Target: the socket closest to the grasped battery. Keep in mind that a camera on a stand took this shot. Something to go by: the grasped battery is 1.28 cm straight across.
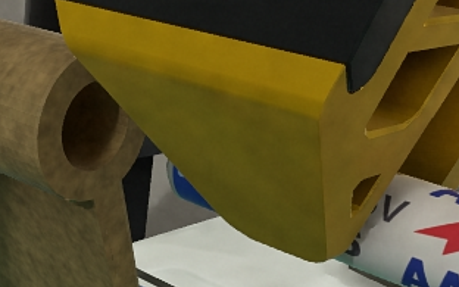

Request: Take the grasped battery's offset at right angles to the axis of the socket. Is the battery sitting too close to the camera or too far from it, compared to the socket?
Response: Too close
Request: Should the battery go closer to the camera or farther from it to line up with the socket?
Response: Farther
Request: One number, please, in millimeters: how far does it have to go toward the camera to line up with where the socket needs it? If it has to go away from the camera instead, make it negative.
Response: -4.1 mm
